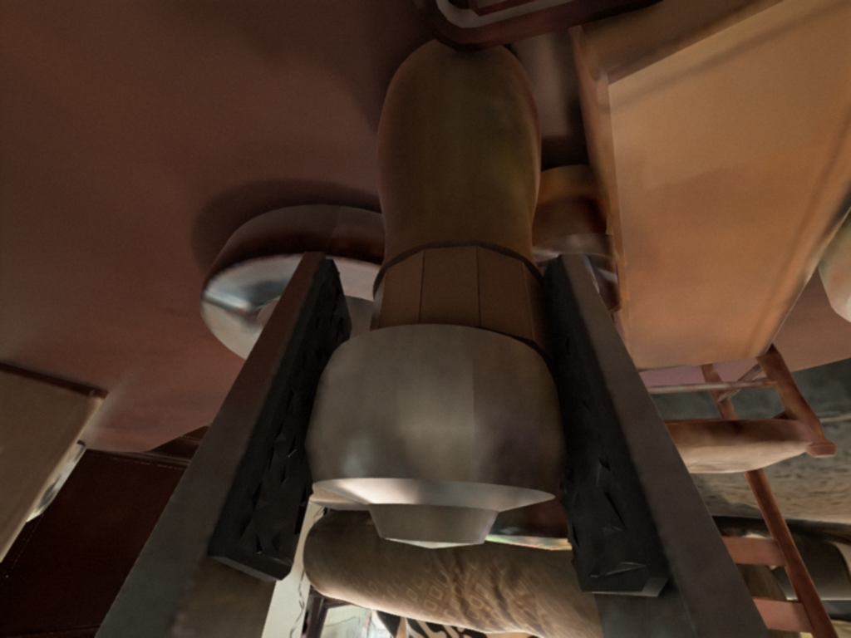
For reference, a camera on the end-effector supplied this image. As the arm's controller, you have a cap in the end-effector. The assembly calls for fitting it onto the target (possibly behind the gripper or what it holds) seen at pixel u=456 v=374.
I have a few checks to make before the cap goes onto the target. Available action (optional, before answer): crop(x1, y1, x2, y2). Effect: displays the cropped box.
crop(270, 250, 650, 630)
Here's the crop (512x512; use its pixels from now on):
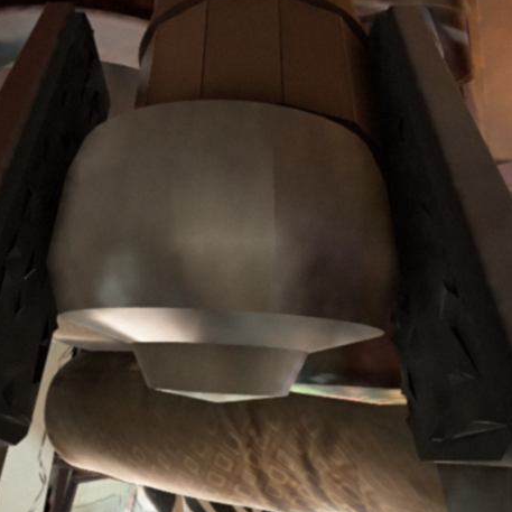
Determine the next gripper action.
Move the cap 3.9 mm right and 1.8 mm away from the camera. Then slide it straight on.
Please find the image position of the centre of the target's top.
(251, 167)
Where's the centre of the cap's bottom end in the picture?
(224, 172)
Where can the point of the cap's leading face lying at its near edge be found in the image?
(220, 97)
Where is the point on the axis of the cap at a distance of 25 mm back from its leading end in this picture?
(217, 379)
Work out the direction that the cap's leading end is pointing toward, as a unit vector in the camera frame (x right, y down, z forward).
[0.05, -0.85, 0.53]
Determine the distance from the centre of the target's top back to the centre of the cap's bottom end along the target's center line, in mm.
1.7 mm
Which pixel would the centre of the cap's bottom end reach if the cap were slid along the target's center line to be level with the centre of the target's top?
(224, 161)
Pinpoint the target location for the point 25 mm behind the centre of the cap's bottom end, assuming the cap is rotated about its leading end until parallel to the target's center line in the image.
(216, 379)
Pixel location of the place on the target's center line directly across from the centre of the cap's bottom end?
(251, 178)
